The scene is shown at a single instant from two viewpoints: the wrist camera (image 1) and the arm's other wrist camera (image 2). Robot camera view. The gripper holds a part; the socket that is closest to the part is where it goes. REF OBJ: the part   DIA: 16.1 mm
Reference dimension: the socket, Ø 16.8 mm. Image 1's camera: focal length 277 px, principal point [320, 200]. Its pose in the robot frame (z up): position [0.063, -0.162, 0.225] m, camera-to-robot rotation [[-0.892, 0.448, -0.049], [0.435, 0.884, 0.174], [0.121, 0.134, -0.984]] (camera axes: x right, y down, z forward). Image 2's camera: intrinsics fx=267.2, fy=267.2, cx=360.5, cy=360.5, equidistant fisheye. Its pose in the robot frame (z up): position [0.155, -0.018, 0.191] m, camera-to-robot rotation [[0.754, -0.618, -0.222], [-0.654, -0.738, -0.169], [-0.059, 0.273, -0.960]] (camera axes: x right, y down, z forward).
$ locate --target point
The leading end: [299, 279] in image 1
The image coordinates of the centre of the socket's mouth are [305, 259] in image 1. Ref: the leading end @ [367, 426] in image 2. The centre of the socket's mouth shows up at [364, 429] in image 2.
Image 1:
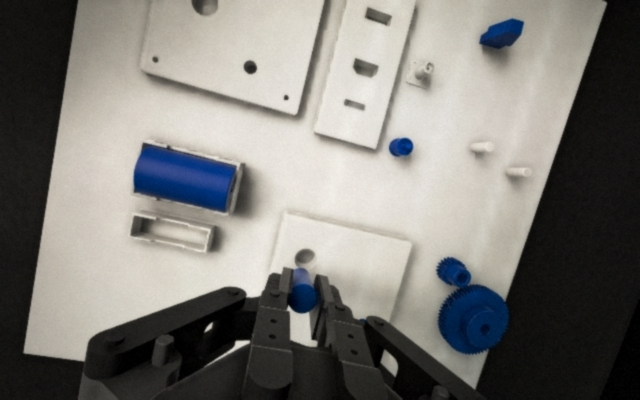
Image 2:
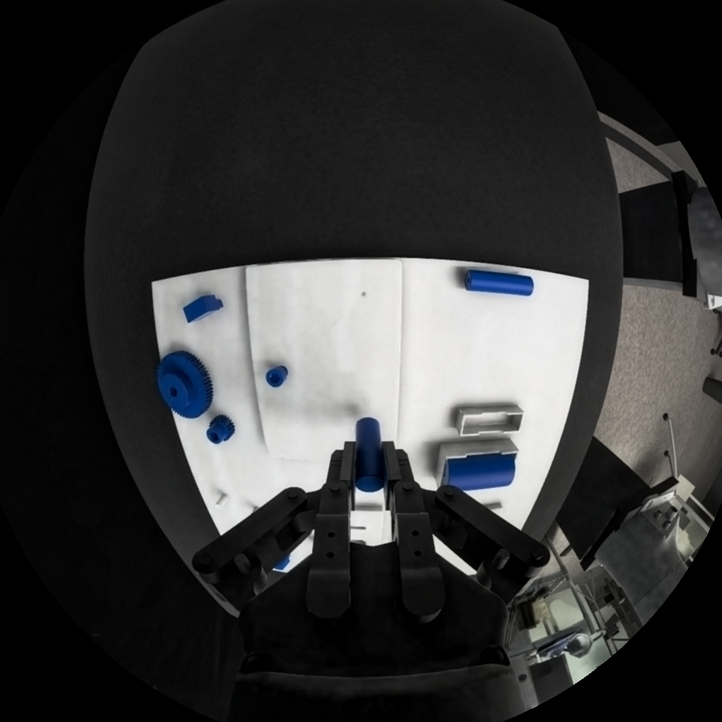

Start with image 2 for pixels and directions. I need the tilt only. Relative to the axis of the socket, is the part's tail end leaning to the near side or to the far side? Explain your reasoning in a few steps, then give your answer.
Leading end at [367, 426]
30 mm back along its center line: [369, 458]
If it were straight, that would be at [365, 451]
The difference has a component of 7.4 px to the far side
At about 1.37 px/mm, that's 7.4 / 1.37 = 5.4 mm
Its tail end leans asin(5.4 / 30) = 10° that way, so its leading end points to the near side
=> Far side

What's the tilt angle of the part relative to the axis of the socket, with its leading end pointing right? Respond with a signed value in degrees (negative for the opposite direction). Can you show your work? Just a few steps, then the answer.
Leading end at [367, 426]
30 mm back along its center line: [369, 458]
If it were straight, that would be at [365, 451]
The difference has a component of 4.0 px right
At about 1.73 px/mm, that's 4.0 / 1.73 = 2.3 mm
Its tail end leans asin(2.3 / 30) = 4° that way, so its leading end points left
=> -4

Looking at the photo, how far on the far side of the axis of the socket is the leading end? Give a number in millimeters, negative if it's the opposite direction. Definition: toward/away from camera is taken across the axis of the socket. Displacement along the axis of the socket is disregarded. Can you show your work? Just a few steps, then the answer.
Image 2: leading end at [367, 426], socket at [364, 429]
Image 1: leading end at [299, 279], socket at [305, 259]
Let g be the gap along the axis, d the offset away from image 2's camera, and s the offset to the right in image 2
s ≈ 2.0 mm
In image 2 it looks -2.4 mm out along the axis: 0.51 g + 0.86 d - 0.01 s = -2.4
In image 1 it looks 12.6 mm out along the axis: 0.35 g - 0.82 d - 0.46 s = 12.6
Solving: g = 13.5 mm, d = -10.7 mm
=> -10.7

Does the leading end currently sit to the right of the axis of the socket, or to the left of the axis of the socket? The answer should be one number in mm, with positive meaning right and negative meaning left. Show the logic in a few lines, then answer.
Leading end at [367, 426], socket at [364, 429]
Gap along the axis ≈ 13.6 mm
Pushed straight in, it lands at [368, 416]
Its miss has a component of 2.8 px right
Scale that way ≈ 1.38 px/mm
Offset = 2.8 / 1.38 = 2.0 mm
=> +2.0

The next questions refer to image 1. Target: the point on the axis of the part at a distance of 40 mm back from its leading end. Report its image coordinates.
[301, 294]

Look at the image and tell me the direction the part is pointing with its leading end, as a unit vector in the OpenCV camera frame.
[-0.10, 0.06, 0.99]

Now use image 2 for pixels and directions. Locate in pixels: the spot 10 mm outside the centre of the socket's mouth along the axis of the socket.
[363, 436]

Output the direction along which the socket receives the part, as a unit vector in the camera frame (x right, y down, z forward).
[0.06, -0.27, 0.96]

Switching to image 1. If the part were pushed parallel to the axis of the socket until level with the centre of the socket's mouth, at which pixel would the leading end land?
[298, 271]

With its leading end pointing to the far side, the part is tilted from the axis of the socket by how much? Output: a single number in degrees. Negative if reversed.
+11

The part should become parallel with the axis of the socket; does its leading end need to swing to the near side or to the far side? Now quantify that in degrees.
Near side, 11 deg
